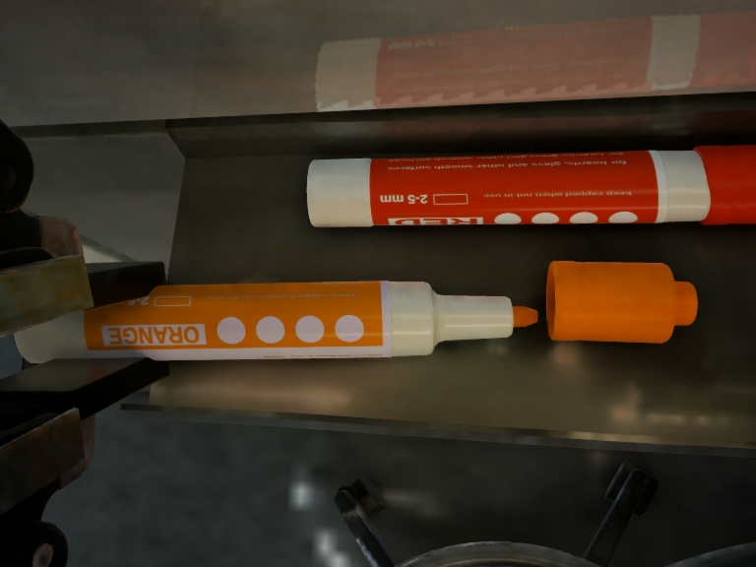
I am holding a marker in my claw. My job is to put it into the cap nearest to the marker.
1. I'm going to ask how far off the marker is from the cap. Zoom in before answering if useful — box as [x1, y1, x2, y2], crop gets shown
[420, 200, 610, 390]
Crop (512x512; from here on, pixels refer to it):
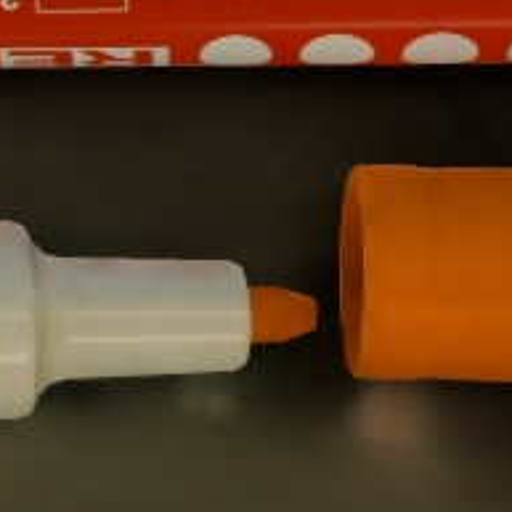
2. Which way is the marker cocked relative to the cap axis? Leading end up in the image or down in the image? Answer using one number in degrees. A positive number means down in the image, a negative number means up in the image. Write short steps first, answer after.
Leading end at [314, 313]
20 mm back along its center line: [79, 322]
If it were straight, that would be at [77, 310]
The difference has a component of 11.5 px down in the image
At about 11.7 px/mm, that's 11.5 / 11.7 = 1.0 mm
Its tail end leans asin(1.0 / 20) = 3° that way, so its leading end points up in the image
Final answer: -3
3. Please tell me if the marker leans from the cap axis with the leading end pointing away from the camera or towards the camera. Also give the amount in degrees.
Away, 9°
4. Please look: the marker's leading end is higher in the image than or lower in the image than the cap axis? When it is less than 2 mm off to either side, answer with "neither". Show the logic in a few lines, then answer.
Leading end at [314, 313], cap at [351, 271]
Gap along the axis ≈ 3.0 mm
Pushed straight in, it lands at [350, 314]
Its miss has a component of 43.0 px down in the image
Scale that way ≈ 11.83 px/mm
Offset = 43.0 / 11.83 = 3.6 mm
Final answer: Lower
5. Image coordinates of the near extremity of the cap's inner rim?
[362, 270]
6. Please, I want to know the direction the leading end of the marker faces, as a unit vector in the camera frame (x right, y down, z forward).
[1.00, -0.03, 0.02]
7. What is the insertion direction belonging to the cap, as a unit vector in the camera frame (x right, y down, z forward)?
[0.99, 0.01, -0.14]
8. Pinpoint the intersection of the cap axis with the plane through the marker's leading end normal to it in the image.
[315, 271]
